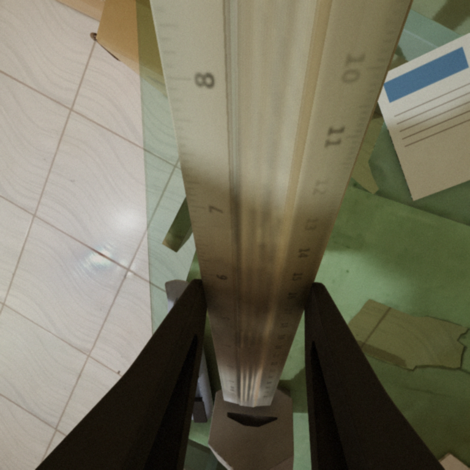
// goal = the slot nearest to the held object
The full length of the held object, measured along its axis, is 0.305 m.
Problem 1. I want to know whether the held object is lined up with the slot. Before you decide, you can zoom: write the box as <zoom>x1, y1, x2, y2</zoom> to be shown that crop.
<zoom>160, 270, 350, 460</zoom>
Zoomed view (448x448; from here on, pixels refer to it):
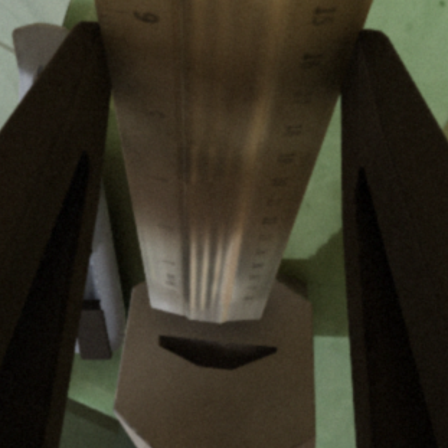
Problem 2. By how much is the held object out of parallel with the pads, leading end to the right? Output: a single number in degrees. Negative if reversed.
-1
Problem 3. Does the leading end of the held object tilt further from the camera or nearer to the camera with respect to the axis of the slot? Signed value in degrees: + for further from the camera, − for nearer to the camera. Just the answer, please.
8
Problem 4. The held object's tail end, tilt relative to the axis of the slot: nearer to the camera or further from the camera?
nearer
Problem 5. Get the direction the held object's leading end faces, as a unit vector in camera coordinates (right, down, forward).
[0.02, 0.67, 0.74]
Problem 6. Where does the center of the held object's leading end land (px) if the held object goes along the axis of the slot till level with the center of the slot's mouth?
(210, 334)
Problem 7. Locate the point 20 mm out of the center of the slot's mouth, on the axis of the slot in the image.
(210, 331)
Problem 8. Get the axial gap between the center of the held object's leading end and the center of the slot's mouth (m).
0.016 m
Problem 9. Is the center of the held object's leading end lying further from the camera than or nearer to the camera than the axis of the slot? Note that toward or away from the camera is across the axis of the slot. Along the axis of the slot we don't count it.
further
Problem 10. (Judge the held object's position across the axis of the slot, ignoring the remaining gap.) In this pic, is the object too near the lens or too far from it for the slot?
Too far
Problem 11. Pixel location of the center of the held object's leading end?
(205, 315)
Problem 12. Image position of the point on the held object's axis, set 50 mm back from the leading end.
(208, 266)
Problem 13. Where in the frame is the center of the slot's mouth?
(216, 354)
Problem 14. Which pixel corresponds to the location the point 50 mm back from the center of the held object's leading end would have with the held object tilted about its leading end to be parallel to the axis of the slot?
(186, 239)
